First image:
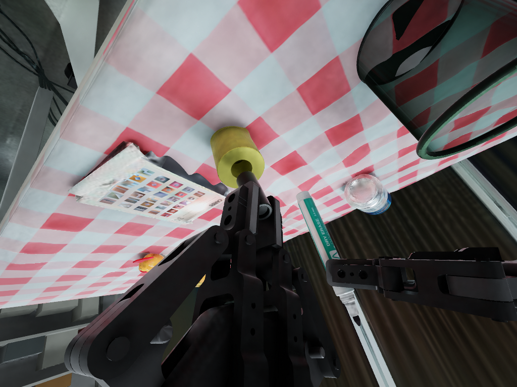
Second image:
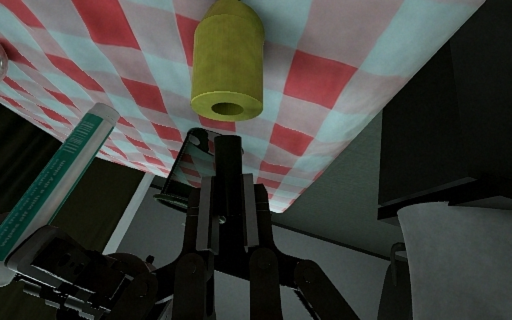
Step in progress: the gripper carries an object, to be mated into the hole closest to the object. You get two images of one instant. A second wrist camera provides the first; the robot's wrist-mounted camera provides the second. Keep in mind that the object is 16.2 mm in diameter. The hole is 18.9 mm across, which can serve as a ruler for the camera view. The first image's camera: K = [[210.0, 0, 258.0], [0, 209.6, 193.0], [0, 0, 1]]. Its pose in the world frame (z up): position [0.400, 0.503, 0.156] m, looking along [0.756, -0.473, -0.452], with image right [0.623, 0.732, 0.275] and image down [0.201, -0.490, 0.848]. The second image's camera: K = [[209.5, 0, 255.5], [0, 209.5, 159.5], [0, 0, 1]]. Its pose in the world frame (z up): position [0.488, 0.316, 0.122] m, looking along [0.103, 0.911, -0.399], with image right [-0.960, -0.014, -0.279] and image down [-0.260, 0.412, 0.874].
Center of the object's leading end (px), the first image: [246, 180]
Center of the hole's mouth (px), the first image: [241, 169]
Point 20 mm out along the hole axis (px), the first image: [247, 182]
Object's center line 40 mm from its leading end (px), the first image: [260, 209]
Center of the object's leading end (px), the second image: [227, 137]
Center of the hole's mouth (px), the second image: [227, 109]
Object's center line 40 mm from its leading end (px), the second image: [230, 207]
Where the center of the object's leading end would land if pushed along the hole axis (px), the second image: [228, 109]
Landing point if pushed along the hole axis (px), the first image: [241, 168]
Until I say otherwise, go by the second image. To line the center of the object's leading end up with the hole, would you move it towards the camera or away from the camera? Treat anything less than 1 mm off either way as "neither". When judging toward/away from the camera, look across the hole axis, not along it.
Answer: neither
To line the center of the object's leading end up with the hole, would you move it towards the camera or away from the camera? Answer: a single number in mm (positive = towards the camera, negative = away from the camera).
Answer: 0.2
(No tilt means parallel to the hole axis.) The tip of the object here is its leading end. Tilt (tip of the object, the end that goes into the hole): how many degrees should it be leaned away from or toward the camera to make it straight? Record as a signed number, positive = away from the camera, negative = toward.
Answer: 4°
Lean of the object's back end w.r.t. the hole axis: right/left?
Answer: Right
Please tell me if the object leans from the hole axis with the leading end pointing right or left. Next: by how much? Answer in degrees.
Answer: Left, 4 deg
